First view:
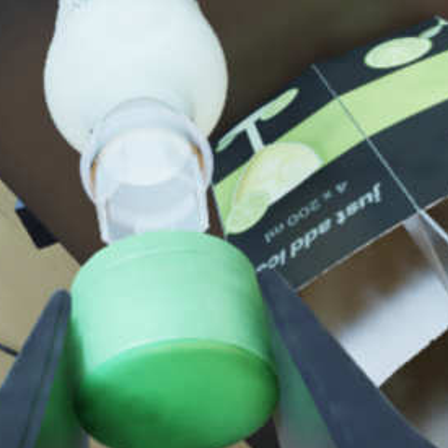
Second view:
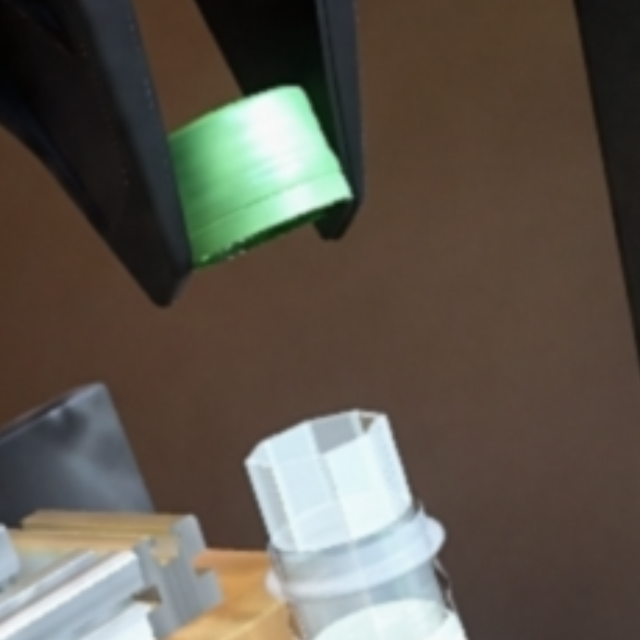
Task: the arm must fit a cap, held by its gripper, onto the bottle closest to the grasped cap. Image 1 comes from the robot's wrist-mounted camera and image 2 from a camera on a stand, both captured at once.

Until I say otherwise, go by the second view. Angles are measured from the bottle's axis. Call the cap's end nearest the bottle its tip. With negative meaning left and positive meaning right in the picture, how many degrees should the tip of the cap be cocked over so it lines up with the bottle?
-5.7°

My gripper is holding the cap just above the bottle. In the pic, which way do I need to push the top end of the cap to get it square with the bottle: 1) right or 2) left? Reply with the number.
1

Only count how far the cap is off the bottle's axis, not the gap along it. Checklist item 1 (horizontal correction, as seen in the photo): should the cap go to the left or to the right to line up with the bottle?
Left

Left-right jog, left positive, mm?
1.9 mm

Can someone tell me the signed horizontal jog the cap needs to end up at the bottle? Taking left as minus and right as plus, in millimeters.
-1.9 mm

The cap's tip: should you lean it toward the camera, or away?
away

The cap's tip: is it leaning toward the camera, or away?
toward

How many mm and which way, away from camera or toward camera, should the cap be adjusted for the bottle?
4.2 mm away from the camera.

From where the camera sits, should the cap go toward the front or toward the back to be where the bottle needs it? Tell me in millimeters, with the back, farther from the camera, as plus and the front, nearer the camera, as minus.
+4.2 mm
